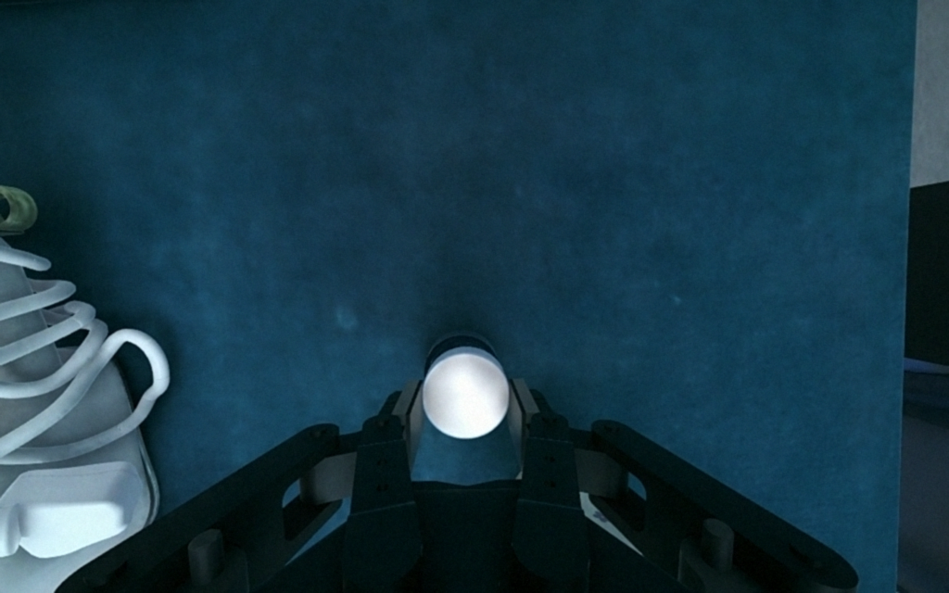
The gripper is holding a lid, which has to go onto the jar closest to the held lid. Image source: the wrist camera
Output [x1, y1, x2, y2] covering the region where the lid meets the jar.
[420, 310, 550, 440]
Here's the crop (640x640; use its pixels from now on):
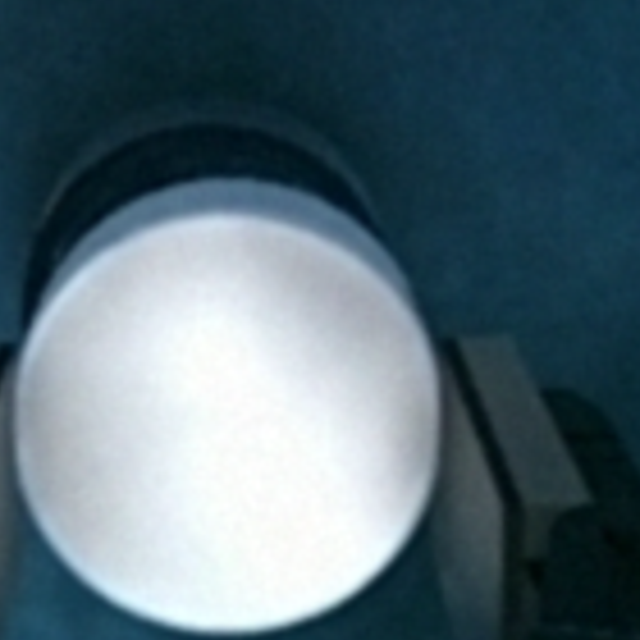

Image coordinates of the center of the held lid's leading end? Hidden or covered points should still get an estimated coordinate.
[228, 378]

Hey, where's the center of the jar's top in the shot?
[209, 344]

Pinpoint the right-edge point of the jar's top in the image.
[383, 340]

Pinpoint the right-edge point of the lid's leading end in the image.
[431, 375]

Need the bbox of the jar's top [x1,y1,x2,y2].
[36, 174, 380, 510]

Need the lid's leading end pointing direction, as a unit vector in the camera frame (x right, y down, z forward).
[-0.02, -0.08, 1.00]

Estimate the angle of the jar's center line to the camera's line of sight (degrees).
19 deg

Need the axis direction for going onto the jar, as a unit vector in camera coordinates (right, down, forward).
[-0.04, -0.08, 1.00]

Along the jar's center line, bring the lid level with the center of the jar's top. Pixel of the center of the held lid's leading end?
[227, 348]
